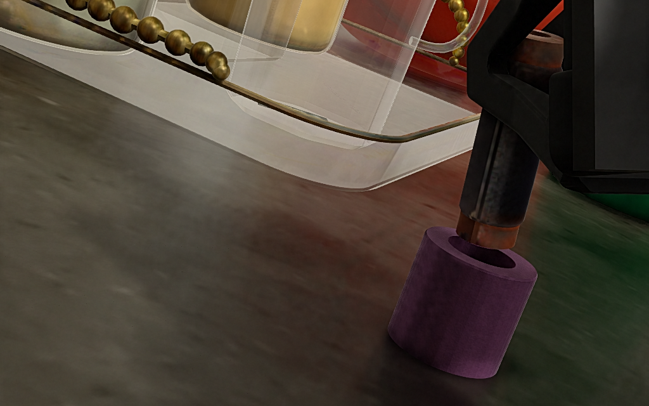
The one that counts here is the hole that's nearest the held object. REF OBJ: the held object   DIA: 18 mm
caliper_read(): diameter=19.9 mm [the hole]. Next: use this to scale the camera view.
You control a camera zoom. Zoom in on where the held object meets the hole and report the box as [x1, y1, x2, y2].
[349, 50, 649, 350]
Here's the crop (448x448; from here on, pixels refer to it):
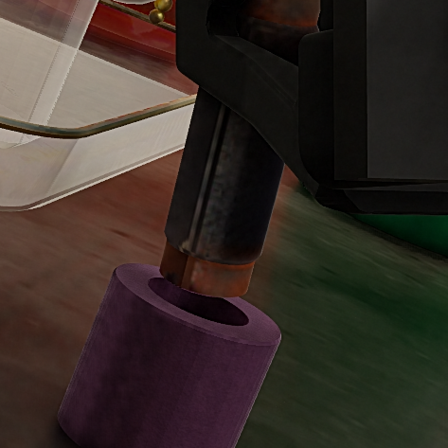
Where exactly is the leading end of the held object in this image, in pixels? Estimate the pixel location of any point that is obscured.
(202, 281)
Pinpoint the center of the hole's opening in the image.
(198, 301)
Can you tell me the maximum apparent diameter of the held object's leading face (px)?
91 px
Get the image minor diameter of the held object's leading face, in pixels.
29 px
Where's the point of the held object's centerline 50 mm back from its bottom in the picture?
(268, 17)
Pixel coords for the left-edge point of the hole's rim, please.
(147, 280)
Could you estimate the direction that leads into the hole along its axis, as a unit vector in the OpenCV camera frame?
[-0.33, 0.91, 0.26]
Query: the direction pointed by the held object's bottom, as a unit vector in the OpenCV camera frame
[-0.18, 0.93, 0.32]
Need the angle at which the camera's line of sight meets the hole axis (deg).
75°
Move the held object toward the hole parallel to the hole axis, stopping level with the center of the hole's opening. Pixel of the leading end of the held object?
(195, 299)
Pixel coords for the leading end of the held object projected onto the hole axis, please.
(205, 283)
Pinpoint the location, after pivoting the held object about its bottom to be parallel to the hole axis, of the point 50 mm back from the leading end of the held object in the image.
(307, 26)
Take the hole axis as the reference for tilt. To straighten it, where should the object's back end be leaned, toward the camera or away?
It should be leaned away from the camera.
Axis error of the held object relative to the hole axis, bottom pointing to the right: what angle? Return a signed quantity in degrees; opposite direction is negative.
8
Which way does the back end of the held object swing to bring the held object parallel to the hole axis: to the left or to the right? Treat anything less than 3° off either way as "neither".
right
